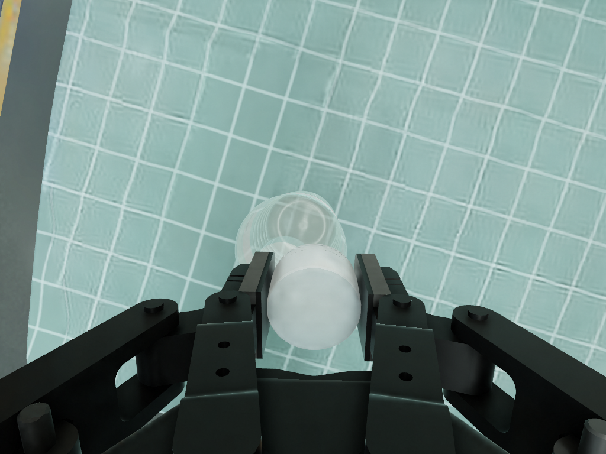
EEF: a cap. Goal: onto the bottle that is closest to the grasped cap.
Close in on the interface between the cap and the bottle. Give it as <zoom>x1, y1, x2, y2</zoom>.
<zoom>180, 150, 410, 380</zoom>
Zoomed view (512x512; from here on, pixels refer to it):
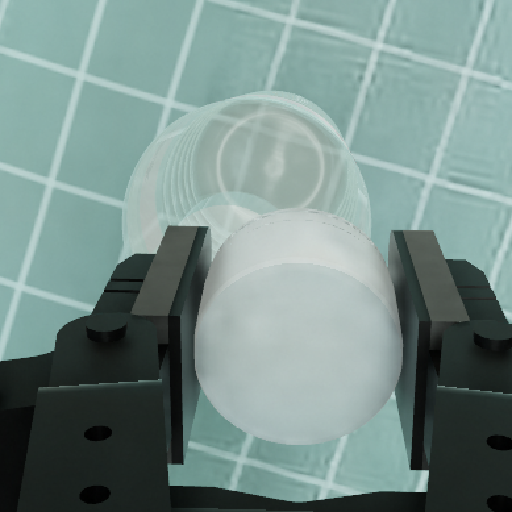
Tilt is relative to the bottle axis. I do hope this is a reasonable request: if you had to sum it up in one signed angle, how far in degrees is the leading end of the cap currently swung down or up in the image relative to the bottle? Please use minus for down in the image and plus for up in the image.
+13°
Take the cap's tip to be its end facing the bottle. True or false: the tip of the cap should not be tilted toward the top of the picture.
True
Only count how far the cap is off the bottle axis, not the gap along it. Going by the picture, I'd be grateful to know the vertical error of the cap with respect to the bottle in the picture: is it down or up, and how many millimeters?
Up, 2 mm
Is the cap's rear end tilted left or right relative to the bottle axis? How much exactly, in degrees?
0 deg
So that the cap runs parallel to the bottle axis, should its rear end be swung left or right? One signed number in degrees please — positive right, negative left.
0
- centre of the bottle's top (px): (225, 270)
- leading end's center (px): (298, 294)
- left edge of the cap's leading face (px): (206, 293)
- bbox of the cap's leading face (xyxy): [206, 207, 391, 375]
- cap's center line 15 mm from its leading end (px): (298, 338)
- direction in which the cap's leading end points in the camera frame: [0.03, -0.32, 0.95]
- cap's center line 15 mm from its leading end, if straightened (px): (297, 317)
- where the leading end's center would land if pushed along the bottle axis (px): (300, 260)
